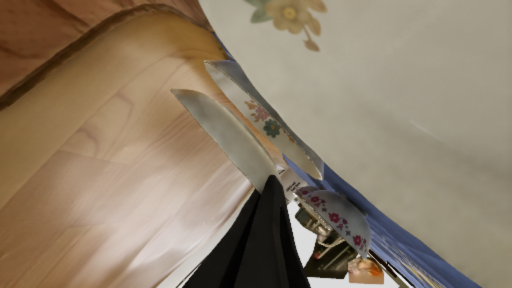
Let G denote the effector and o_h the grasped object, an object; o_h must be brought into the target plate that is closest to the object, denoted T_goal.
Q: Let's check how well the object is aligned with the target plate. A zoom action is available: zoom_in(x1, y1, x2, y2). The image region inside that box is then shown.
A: zoom_in(160, 0, 380, 220)
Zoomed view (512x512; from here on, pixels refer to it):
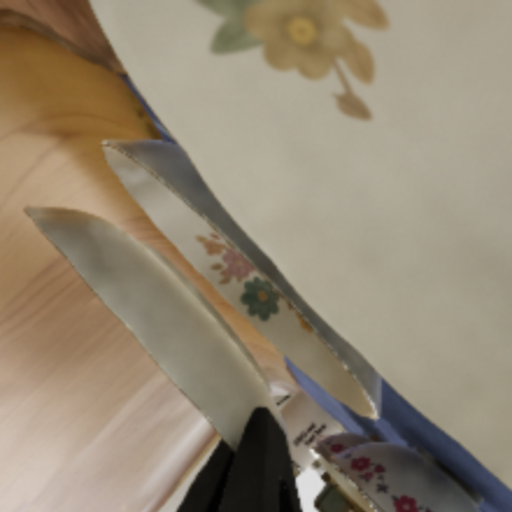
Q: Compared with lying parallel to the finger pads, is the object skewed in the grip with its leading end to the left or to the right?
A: Right
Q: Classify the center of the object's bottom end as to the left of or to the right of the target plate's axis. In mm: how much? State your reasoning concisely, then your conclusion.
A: Leading end at (204, 319), target plate at (236, 289)
Gap along the axis ≈ 14.0 mm
Pushed straight in, it lands at (235, 288)
Its miss has a component of 1.4 px to the left
Scale that way ≈ 3.16 px/mm
Offset = 1.4 / 3.16 = 0.4 mm
Final answer: 0.4 mm left
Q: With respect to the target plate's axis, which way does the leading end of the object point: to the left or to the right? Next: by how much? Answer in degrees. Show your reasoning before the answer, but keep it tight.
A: Leading end at (204, 319)
20 mm back along its center line: (156, 361)
If it were straight, that would be at (159, 364)
The difference has a component of 4.8 px to the left
At about 3.19 px/mm, that's 4.8 / 3.19 = 1.5 mm
Its tail end leans asin(1.5 / 20) = 4° that way, so its leading end points to the right
Final answer: 4 deg right
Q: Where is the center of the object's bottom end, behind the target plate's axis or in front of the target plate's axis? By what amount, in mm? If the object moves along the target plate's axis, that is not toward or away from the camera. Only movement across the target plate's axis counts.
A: Can't tell exactly from this view: probably between 4.0 mm in front and 25.0 mm behind. A closer look or another angle would help.
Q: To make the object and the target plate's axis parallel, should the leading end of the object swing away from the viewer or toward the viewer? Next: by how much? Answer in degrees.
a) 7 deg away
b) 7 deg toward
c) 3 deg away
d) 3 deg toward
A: b
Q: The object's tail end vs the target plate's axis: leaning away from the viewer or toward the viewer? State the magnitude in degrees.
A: 7 deg toward
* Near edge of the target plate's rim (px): (257, 268)
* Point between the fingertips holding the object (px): (260, 424)
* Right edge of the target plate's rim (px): (357, 410)
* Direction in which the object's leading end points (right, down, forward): [0.75, -0.65, 0.14]
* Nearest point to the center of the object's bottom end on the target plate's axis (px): (205, 320)
